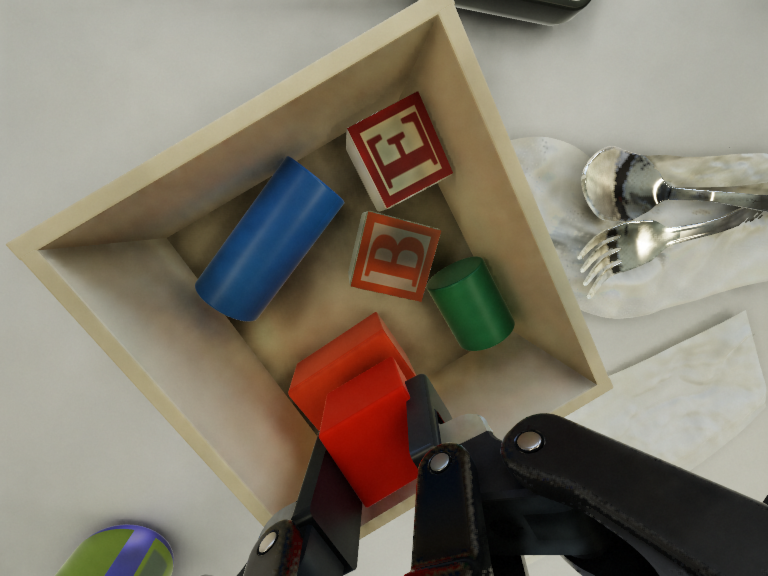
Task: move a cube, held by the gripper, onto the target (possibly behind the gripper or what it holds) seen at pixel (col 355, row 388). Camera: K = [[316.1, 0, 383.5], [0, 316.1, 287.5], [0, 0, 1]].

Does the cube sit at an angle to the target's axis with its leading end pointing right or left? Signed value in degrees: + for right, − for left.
2
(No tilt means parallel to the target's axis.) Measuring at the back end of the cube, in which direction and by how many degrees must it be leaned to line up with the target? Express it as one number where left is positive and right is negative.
-2°
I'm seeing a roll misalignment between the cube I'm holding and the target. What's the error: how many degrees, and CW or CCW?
4° CW
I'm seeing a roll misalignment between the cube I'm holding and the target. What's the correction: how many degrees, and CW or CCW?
4° CCW
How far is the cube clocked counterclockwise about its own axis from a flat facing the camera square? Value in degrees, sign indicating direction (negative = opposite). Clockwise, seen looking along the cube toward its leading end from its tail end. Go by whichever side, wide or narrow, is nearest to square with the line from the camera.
22
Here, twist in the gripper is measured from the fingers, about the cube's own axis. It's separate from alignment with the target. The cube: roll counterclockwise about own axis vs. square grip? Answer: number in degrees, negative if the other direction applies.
-1
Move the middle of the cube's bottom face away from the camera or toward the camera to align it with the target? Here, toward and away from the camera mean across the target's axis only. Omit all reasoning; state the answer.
toward
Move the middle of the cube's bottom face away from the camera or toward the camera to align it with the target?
toward
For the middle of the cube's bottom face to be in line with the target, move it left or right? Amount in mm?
8.0 mm left
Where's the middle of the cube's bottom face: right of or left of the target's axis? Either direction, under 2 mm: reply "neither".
right
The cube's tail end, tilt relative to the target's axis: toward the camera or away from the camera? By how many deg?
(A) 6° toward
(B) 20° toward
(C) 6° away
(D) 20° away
A
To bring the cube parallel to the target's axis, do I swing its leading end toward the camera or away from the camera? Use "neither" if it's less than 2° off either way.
toward
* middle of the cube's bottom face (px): (377, 404)
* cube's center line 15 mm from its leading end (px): (380, 424)
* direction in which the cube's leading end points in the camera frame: [-0.09, -0.12, 0.99]
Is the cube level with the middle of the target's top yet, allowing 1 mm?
no
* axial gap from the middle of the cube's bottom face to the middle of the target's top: 8.5 mm
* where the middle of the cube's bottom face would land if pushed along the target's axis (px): (375, 392)
